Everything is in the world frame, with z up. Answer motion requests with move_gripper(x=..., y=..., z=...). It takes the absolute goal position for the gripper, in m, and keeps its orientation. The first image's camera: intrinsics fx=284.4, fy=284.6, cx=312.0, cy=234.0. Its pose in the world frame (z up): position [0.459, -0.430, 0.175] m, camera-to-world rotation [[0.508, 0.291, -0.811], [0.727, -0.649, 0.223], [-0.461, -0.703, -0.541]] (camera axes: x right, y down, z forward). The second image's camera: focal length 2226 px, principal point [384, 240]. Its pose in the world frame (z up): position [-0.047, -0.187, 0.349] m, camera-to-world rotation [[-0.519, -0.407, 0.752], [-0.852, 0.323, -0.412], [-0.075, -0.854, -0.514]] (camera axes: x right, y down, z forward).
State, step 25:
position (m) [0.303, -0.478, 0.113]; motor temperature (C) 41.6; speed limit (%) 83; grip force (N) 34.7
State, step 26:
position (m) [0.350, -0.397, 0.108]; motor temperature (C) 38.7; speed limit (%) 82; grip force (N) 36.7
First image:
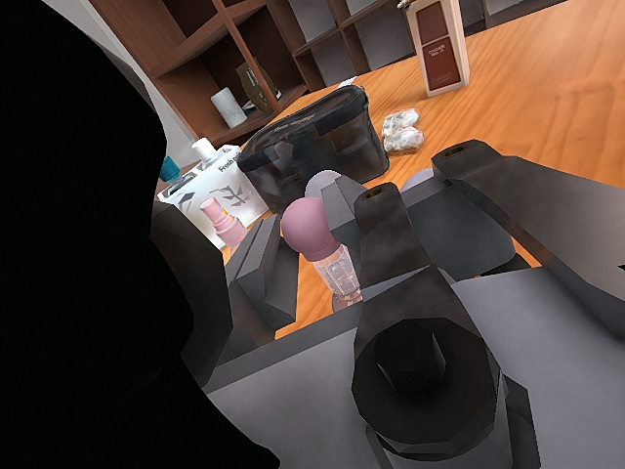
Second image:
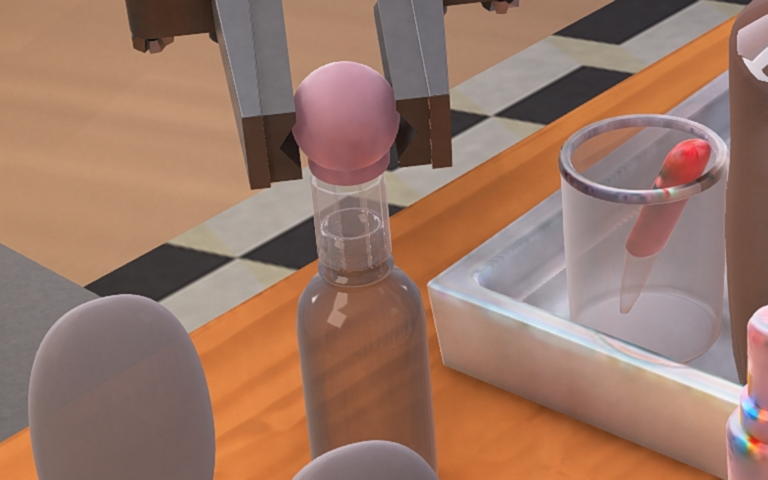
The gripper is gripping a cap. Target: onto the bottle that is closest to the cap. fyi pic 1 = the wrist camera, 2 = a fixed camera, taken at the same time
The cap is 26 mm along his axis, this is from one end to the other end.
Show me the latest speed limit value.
82%
